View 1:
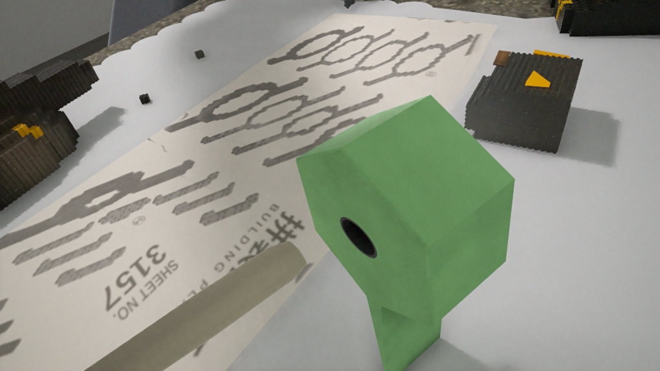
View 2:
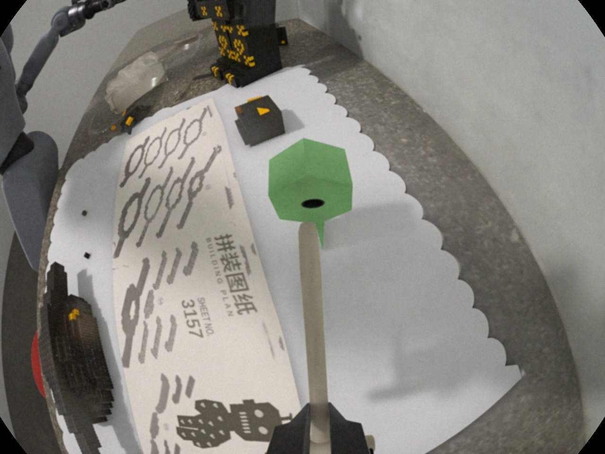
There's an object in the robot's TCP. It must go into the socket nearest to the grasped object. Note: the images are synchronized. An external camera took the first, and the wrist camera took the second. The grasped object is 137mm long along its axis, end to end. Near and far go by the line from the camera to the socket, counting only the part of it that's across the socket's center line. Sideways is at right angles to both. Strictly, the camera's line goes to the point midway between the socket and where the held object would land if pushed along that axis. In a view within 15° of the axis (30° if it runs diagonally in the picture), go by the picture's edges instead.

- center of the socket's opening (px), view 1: (357, 237)
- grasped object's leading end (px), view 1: (299, 250)
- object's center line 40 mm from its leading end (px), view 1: (156, 348)
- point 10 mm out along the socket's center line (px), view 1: (329, 257)
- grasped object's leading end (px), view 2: (307, 222)
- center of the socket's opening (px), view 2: (312, 203)
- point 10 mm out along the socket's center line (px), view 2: (314, 217)
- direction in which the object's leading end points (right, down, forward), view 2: [-0.05, -0.89, 0.45]
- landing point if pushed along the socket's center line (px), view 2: (305, 201)
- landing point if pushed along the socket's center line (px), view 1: (345, 219)

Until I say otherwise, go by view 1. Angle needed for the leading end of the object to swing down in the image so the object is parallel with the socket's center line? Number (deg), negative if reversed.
0

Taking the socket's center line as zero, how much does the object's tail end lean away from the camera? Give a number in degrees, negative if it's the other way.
1

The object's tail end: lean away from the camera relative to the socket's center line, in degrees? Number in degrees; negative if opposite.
1

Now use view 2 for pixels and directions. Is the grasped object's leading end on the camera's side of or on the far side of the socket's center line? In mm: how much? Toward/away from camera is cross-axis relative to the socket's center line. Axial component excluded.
camera's side, 3.8 mm
